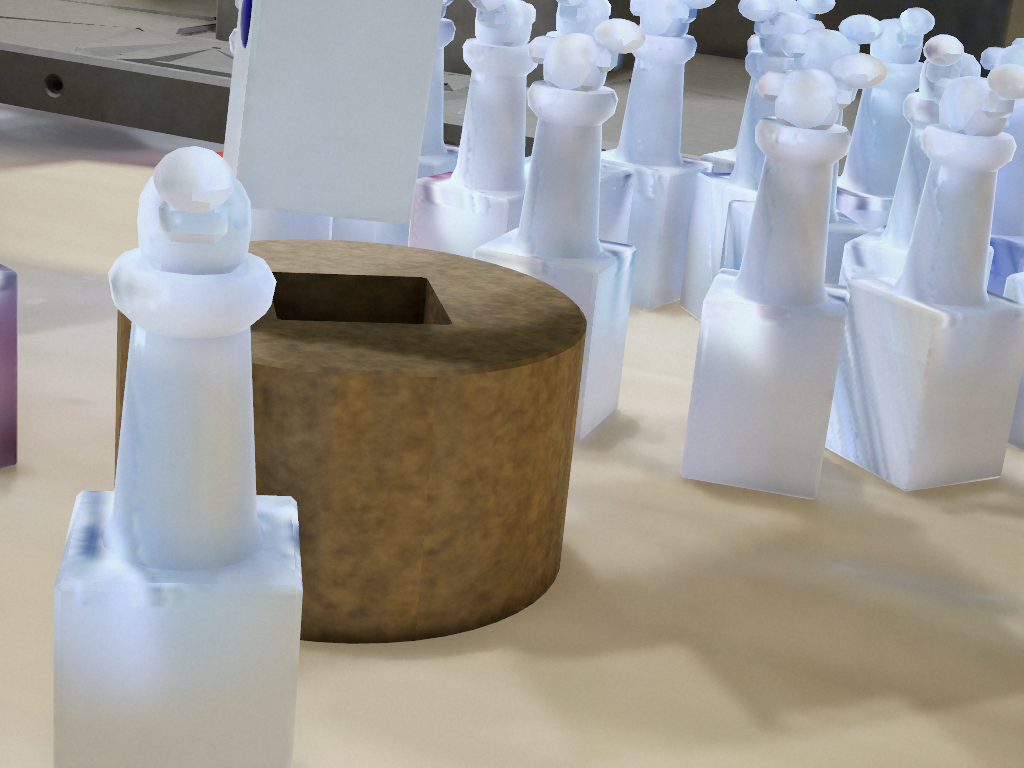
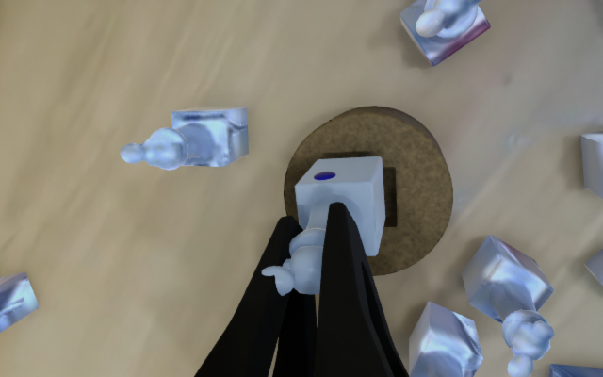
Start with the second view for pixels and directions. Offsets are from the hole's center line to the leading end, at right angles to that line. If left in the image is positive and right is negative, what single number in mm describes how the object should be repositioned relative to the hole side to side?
-4 mm
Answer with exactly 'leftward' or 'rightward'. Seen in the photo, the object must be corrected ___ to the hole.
rightward
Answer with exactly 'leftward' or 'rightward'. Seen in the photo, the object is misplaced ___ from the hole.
leftward
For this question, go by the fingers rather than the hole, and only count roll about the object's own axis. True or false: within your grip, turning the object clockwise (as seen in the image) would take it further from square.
True
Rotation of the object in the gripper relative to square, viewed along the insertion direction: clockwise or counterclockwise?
Clockwise
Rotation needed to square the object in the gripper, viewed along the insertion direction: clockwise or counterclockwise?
Counterclockwise
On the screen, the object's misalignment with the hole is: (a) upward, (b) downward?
(a) upward
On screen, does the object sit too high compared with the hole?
Yes
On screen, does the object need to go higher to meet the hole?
No
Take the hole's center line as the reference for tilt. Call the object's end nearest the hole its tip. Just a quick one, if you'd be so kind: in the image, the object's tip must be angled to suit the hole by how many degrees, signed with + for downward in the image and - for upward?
+4°
